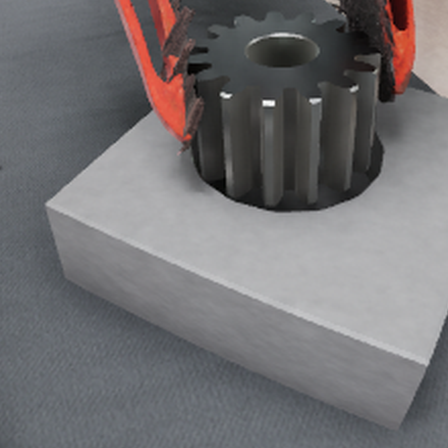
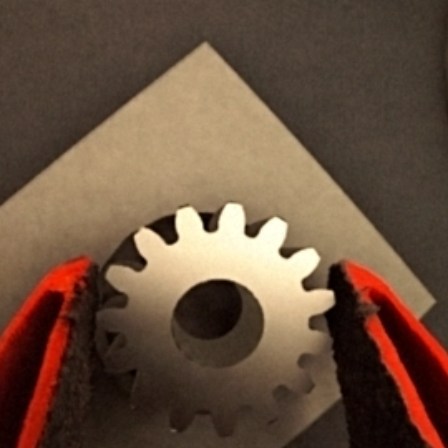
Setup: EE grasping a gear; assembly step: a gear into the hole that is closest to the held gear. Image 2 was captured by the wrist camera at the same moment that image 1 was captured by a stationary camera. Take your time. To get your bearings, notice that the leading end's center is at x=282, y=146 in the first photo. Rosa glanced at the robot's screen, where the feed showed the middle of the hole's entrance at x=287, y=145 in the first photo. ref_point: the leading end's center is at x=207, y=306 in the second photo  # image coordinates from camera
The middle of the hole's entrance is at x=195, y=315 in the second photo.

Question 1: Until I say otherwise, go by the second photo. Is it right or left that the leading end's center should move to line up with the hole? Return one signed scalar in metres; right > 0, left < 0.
-0.0025
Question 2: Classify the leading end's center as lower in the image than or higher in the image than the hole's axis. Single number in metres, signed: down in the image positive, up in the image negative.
-0.0024
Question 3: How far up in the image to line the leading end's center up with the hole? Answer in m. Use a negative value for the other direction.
-0.0024
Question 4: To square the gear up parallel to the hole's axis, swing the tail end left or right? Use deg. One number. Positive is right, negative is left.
-1.4
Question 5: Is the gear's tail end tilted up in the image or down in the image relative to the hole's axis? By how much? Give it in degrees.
down, 1.8 degrees
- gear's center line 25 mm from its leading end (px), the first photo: x=281, y=50
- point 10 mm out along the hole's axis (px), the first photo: x=289, y=110
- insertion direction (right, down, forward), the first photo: [0.07, 0.82, 0.57]
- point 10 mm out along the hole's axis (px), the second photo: x=197, y=321
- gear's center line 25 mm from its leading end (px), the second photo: x=218, y=323
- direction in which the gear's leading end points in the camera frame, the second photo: [0.00, 0.24, 0.97]
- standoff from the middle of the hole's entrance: 0.0019 m
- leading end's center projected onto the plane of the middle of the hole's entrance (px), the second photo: x=207, y=305
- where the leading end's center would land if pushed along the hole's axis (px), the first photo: x=282, y=153
